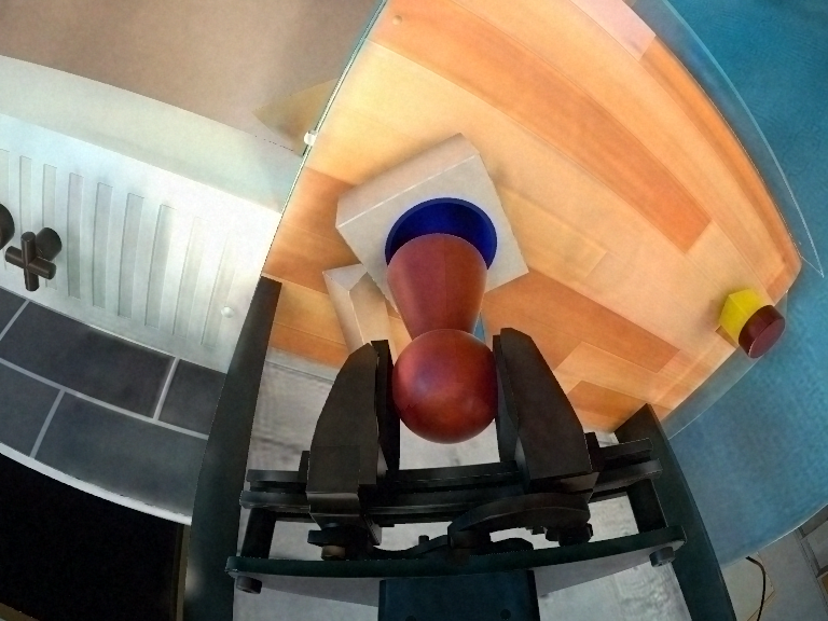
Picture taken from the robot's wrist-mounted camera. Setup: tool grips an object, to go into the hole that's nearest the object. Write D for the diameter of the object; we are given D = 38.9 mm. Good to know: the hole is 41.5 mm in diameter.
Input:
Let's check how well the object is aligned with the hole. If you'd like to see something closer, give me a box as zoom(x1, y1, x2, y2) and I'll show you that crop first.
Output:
zoom(290, 120, 690, 520)
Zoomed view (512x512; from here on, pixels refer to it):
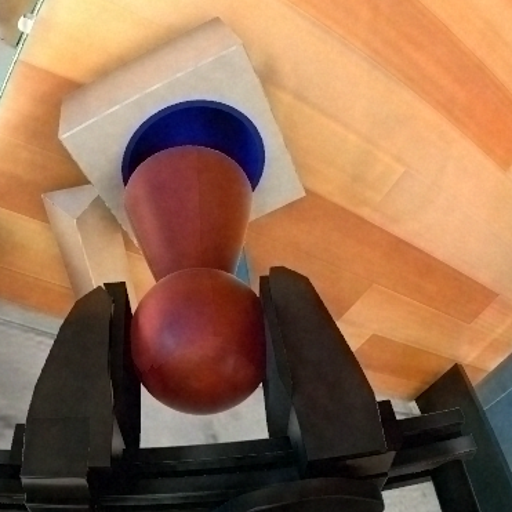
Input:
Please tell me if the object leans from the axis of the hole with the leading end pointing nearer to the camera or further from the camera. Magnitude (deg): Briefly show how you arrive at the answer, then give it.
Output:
Leading end at [188, 201]
50 mm back along its center line: [197, 322]
If it were straight, that would be at [224, 324]
The difference has a component of 8.7 px nearer to the camera
At about 2.83 px/mm, that's 8.7 / 2.83 = 3.1 mm
Its back end leans asin(3.1 / 50) = 4° that way, so its leading end points further from the camera
Answer: 4 degrees further
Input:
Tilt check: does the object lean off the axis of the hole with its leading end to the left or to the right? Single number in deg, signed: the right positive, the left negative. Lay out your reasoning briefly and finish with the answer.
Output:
Leading end at [188, 201]
50 mm back along its center line: [197, 322]
If it were straight, that would be at [224, 324]
The difference has a component of 24.5 px to the left
At about 4.38 px/mm, that's 24.5 / 4.38 = 5.6 mm
Its back end leans asin(5.6 / 50) = 6° that way, so its leading end points to the right
Answer: +6
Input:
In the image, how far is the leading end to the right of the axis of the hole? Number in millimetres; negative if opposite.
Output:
-5.2
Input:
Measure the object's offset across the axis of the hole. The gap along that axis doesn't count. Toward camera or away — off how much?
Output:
4.8 mm away from the camera.
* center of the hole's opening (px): [194, 167]
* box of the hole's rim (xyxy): [128, 106, 258, 220]
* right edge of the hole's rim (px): [257, 147]
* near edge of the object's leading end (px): [169, 146]
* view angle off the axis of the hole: 32 degrees
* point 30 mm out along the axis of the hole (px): [215, 224]
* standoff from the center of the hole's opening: 9.7 mm
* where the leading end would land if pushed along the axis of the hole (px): [183, 184]
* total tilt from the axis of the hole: 7 degrees
